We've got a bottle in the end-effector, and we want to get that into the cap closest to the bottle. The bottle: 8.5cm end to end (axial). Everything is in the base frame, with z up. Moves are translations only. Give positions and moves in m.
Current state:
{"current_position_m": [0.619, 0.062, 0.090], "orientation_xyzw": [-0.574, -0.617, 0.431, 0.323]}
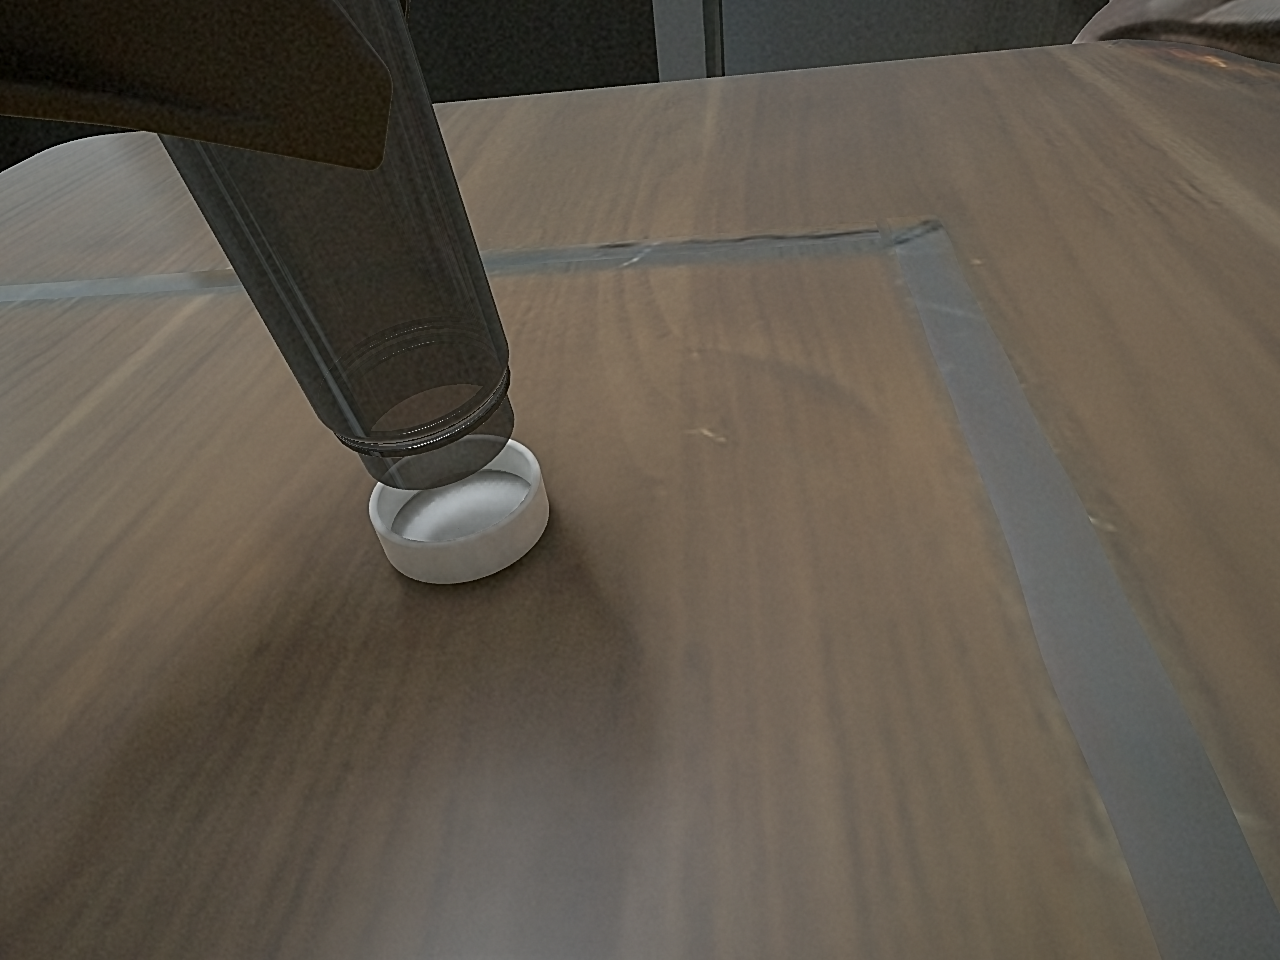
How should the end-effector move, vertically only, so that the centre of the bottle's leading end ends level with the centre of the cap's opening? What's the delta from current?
[0.000, 0.000, -0.013]
